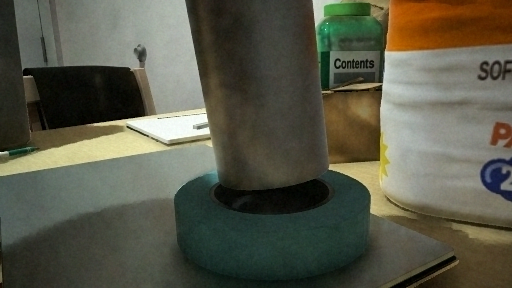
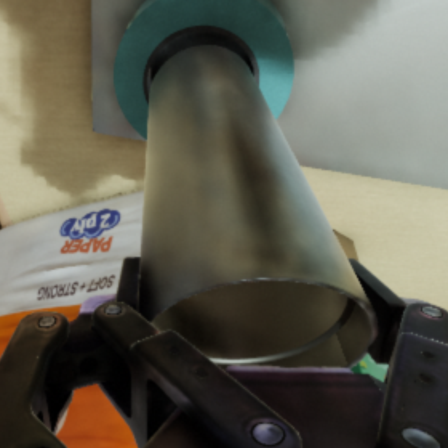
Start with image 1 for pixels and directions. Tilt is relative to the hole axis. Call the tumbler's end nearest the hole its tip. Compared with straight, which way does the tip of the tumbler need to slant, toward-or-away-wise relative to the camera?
Away from the camera
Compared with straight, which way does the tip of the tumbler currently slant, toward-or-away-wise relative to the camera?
Toward the camera
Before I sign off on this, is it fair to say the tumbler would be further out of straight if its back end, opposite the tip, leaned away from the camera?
Yes
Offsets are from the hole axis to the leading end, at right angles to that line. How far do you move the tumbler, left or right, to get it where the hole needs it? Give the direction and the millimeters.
1.9 mm left
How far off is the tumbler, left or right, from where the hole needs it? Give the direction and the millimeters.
1.9 mm right
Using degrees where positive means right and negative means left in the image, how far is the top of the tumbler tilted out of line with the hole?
-7.1°
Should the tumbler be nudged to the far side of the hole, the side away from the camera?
No
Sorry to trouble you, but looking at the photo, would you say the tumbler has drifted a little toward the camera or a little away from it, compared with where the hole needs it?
away
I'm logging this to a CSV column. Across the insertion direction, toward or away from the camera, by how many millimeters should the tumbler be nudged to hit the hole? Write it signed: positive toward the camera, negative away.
3.9
